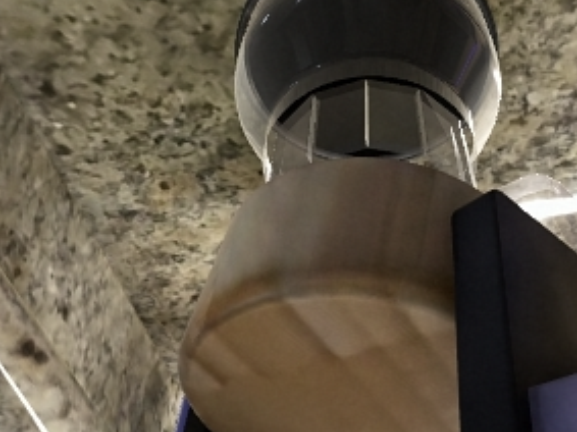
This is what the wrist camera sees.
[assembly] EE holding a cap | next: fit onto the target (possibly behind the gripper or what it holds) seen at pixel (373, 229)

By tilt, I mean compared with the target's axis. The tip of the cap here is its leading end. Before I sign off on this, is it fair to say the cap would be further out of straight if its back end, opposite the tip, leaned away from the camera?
Yes
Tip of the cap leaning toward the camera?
Yes
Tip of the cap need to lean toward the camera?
No
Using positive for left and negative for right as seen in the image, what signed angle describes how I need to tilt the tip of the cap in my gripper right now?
8°
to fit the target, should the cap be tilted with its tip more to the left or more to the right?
left
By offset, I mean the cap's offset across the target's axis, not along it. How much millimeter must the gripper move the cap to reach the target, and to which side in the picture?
0.8 mm to the left
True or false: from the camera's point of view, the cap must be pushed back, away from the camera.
True
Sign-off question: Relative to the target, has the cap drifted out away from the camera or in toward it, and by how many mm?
In toward the camera, 9.1 mm
